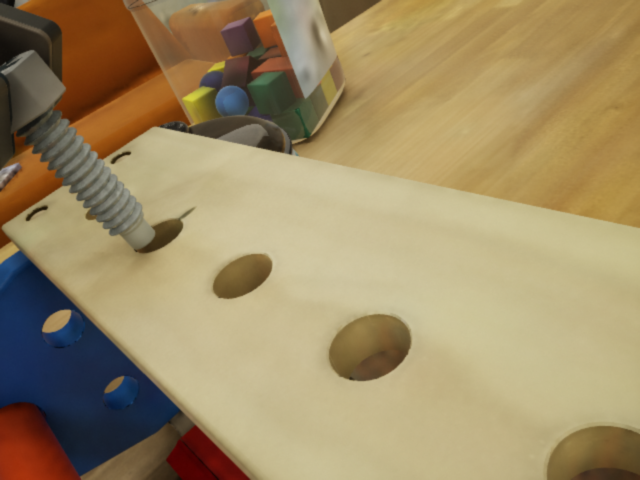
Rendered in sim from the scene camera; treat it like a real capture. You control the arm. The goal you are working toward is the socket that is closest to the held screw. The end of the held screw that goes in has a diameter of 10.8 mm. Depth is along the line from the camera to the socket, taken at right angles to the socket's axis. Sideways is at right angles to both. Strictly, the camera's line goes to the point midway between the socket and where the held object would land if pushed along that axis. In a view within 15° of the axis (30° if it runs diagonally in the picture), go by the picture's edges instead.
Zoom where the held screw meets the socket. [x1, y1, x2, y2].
[30, 120, 250, 340]
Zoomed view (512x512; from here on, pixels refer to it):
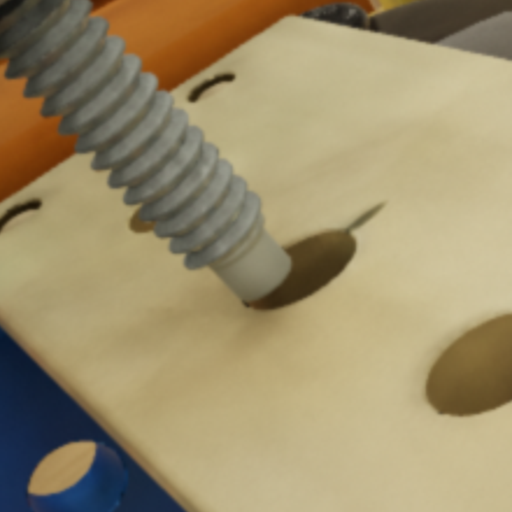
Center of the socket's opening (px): [299, 268]
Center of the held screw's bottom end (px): [267, 280]
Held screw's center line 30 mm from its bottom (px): [81, 75]
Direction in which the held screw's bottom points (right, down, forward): [0.44, 0.69, 0.57]
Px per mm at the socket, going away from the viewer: 3.7
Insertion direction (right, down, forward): [0.34, 0.76, 0.56]
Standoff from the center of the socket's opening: 2.0 mm
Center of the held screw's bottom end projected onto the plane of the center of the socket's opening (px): [276, 294]
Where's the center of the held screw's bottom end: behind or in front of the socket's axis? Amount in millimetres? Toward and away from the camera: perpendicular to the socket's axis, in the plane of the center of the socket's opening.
In front, 2.6 mm
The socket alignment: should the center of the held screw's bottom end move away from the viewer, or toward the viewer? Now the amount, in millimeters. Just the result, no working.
Away, 2.6 mm
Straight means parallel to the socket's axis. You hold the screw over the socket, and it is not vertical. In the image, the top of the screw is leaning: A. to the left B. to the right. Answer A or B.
A
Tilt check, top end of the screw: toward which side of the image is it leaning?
Left
